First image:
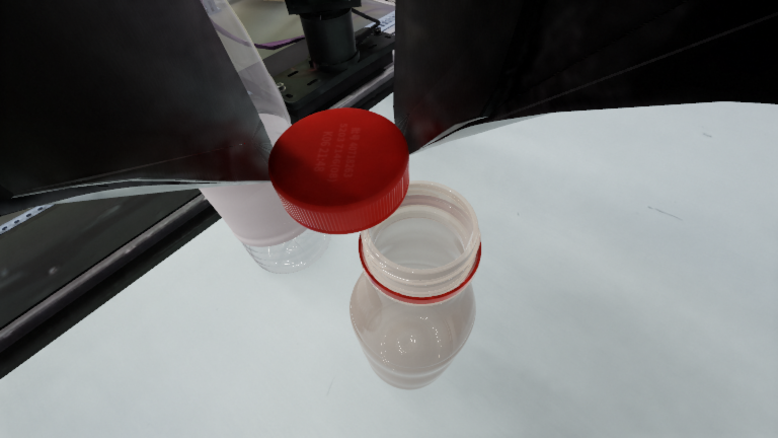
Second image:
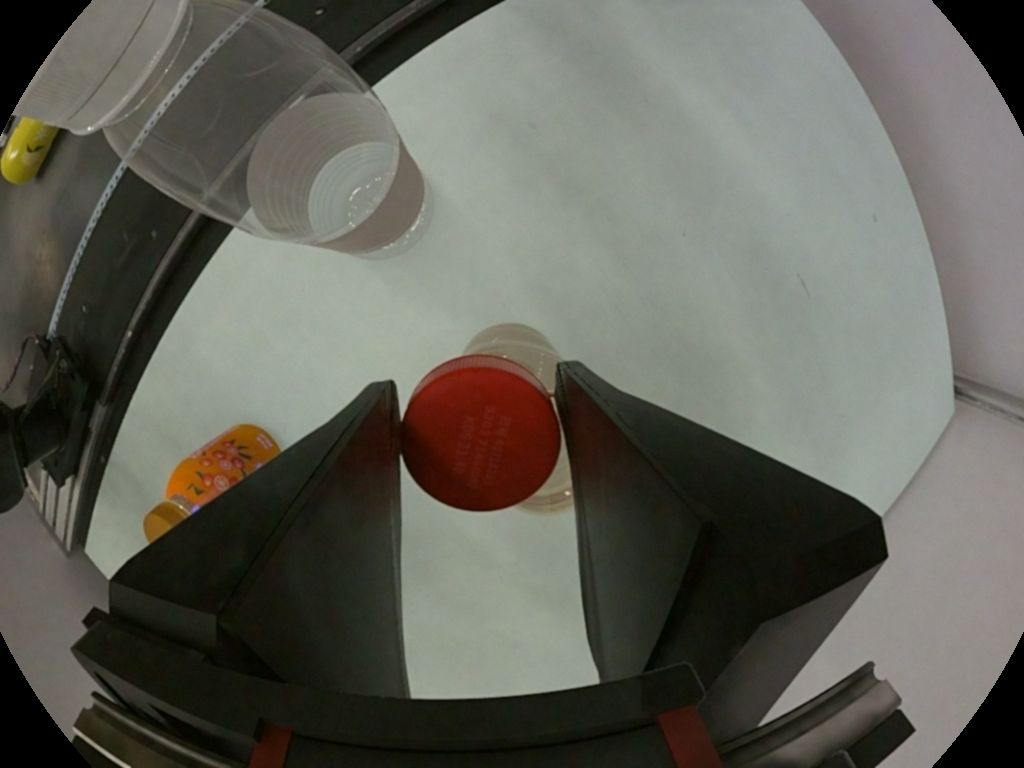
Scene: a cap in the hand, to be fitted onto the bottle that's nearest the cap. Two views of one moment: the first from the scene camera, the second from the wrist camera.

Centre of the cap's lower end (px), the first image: (344, 178)
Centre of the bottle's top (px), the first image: (420, 221)
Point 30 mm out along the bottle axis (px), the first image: (425, 141)
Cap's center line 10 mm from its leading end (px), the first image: (339, 155)
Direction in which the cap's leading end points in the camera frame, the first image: [0.04, 0.54, 0.84]
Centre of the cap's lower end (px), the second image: (480, 427)
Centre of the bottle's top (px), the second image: (550, 469)
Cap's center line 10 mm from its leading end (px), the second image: (480, 445)
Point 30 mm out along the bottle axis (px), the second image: (570, 528)
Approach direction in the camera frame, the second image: [-0.07, -0.26, 0.96]
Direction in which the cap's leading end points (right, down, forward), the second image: [-0.07, -0.32, 0.95]
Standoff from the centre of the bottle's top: 6.2 mm
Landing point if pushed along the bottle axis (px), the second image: (480, 419)
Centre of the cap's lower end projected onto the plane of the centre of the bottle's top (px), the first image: (347, 192)

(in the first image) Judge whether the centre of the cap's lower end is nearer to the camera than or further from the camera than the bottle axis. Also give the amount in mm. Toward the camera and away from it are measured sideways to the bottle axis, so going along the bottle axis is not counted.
14.7 mm further

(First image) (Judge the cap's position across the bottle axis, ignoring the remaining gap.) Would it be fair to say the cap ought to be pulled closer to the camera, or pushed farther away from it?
pulled

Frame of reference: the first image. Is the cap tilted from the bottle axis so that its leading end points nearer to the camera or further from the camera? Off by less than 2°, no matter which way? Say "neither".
Further

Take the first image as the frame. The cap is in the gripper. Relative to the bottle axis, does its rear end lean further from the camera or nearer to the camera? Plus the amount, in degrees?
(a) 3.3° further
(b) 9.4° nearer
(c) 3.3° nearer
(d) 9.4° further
c
